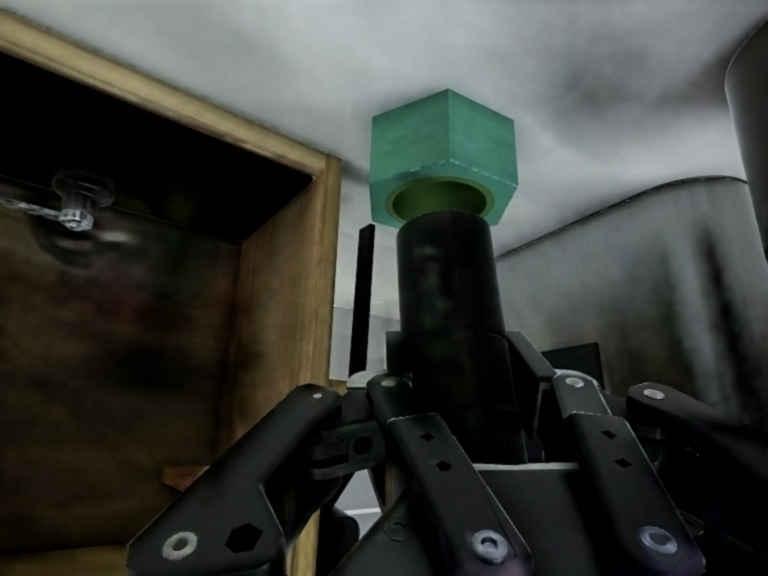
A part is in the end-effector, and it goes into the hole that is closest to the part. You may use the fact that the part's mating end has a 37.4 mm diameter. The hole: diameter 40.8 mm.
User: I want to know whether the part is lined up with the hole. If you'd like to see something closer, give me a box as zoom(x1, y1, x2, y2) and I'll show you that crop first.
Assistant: zoom(270, 60, 680, 470)
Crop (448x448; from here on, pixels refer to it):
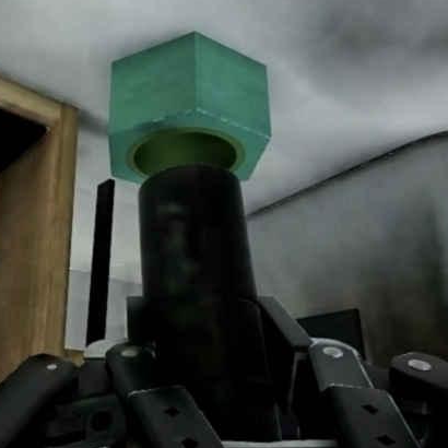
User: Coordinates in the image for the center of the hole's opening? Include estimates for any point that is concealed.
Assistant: (184, 159)
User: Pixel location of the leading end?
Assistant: (188, 191)
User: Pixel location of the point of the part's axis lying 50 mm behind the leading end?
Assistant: (201, 324)
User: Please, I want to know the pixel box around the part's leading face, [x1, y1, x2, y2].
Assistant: [137, 162, 240, 216]
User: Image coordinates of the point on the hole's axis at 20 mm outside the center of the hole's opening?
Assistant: (184, 205)
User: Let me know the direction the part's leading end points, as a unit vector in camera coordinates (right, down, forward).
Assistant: [-0.03, -0.91, 0.41]
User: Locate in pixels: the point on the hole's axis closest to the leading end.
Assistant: (184, 203)
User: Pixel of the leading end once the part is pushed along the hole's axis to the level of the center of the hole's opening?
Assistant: (188, 146)
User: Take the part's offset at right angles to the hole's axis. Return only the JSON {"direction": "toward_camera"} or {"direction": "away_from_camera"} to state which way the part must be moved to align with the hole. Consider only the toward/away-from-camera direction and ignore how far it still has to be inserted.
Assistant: {"direction": "away_from_camera"}
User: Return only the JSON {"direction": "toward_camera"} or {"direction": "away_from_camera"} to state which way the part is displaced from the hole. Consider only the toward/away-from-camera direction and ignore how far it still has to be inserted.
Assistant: {"direction": "toward_camera"}
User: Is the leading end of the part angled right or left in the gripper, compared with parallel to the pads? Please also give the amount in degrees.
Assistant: left, 1°
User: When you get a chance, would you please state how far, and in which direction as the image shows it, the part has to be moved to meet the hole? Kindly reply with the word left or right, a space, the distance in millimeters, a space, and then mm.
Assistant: left 1 mm
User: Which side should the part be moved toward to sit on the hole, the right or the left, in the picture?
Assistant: left
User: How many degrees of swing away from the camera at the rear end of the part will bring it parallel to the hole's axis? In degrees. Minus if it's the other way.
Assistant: 6
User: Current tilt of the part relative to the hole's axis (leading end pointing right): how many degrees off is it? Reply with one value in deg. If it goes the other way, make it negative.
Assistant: -4
